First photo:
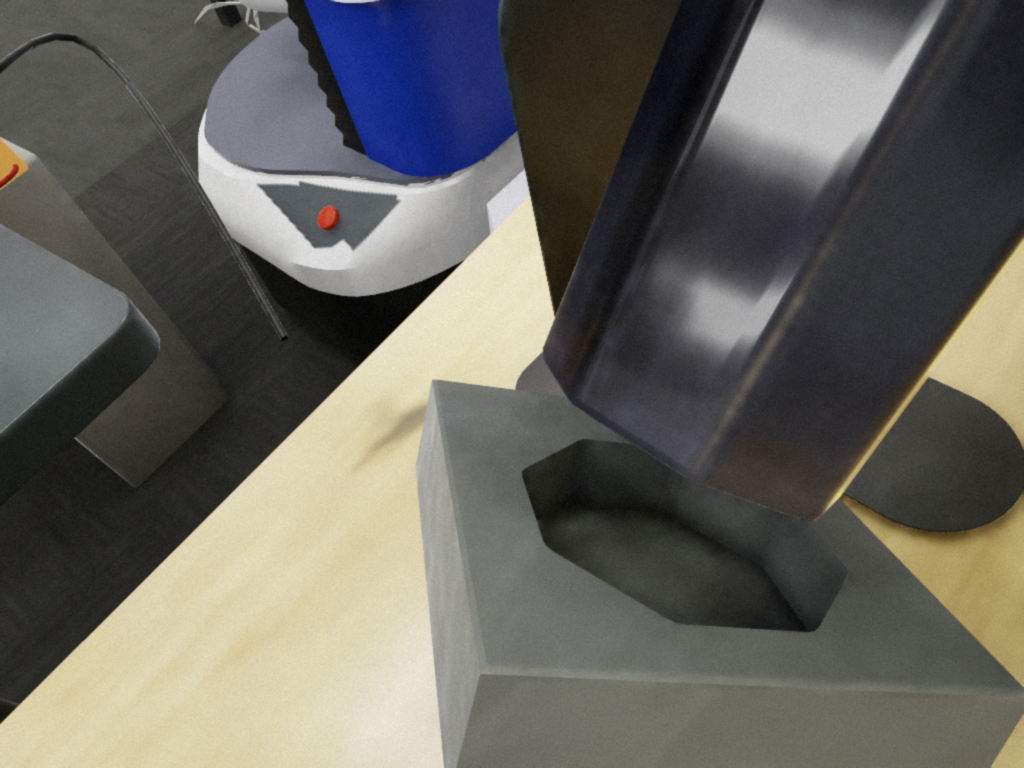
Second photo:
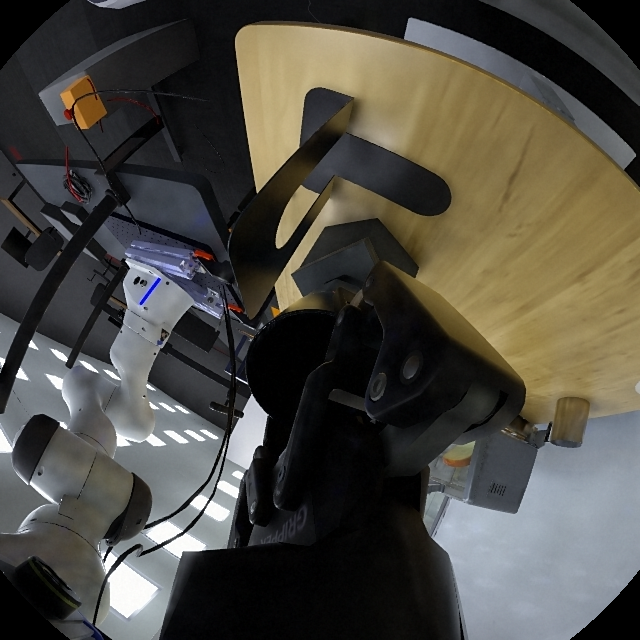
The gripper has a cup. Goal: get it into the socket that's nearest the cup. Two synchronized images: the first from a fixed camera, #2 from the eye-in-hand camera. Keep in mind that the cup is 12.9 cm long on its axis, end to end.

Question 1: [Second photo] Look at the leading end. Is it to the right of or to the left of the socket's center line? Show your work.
Leading end at [338, 308], socket at [347, 303]
Gap along the axis ≈ 16.2 mm
Pushed straight in, it lands at [342, 301]
Its miss has a component of 4.4 px to the left
Scale that way ≈ 1.0 px/mm
Offset = 4.4 / 1.0 = 4.4 mm
Answer: Left

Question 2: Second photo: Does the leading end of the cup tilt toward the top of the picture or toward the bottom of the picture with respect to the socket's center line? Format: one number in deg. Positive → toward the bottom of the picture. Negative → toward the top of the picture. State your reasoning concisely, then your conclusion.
Leading end at [338, 308]
50 mm back along its center line: [332, 327]
If it were straight, that would be at [321, 334]
The difference has a component of 8.5 px toward the top of the picture
At about 1.11 px/mm, that's 8.5 / 1.11 = 7.7 mm
Its tail end leans asin(7.7 / 50) = 9° that way, so its leading end points toward the bottom of the picture
Answer: 9

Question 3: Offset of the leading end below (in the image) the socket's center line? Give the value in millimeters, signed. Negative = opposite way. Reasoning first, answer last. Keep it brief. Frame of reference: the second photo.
Leading end at [338, 308], socket at [347, 303]
Gap along the axis ≈ 16.2 mm
Pushed straight in, it lands at [342, 301]
Its miss has a component of 1.1 px toward the top of the picture
Scale that way ≈ 0.93 px/mm
Offset = 1.1 / 0.93 = 1.2 mm
Answer: -1.2

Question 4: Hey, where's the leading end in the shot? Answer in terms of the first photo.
[684, 429]

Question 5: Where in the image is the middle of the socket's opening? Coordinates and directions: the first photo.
[680, 520]

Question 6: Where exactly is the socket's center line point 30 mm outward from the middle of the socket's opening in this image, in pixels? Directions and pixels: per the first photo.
[734, 366]

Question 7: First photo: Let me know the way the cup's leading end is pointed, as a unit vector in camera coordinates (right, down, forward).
[-0.41, 0.87, 0.27]

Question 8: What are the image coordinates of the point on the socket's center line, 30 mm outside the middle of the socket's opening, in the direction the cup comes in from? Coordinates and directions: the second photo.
[339, 316]

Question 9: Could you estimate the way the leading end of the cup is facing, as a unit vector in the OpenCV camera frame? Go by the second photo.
[0.15, -0.33, 0.93]

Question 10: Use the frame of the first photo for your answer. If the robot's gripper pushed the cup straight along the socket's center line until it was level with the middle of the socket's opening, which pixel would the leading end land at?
[657, 508]
